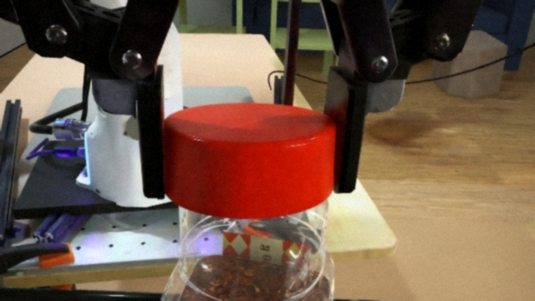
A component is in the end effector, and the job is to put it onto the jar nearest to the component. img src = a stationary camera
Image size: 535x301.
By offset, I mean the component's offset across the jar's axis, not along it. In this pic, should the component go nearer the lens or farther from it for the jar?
Nearer
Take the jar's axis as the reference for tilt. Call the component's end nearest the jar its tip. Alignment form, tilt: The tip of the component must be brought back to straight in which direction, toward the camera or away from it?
The tip must be brought back 9° away from the camera.
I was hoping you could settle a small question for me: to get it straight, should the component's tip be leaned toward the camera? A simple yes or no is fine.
No
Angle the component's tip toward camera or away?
away
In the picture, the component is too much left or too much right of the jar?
Too much left
